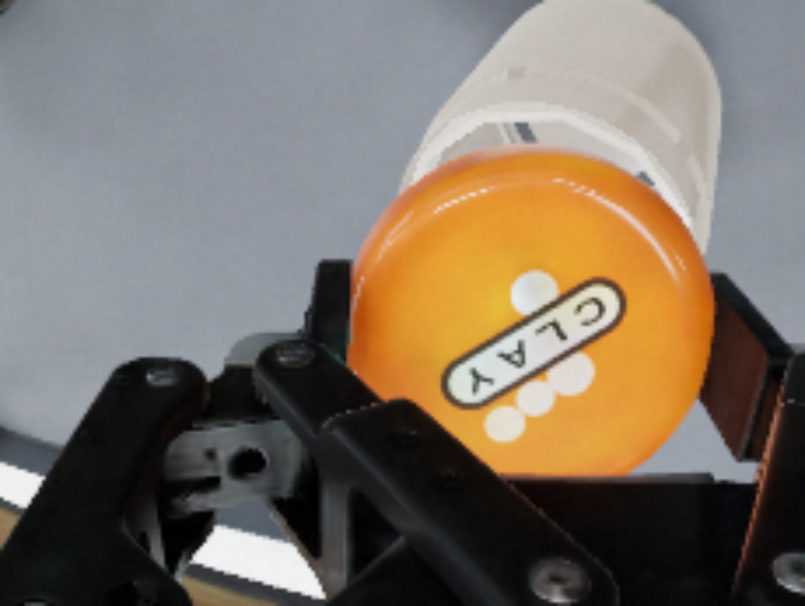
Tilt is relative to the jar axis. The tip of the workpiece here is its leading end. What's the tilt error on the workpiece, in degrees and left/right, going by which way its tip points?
16.9° left

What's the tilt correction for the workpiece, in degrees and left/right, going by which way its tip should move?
16.9° right

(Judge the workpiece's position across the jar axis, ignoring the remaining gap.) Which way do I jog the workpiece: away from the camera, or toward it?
toward

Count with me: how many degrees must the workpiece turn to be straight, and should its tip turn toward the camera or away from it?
24.2 degrees, toward the camera.

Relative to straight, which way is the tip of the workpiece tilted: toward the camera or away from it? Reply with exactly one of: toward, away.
away

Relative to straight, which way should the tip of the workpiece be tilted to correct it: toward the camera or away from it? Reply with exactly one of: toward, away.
toward

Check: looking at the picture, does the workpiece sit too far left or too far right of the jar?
Too far right
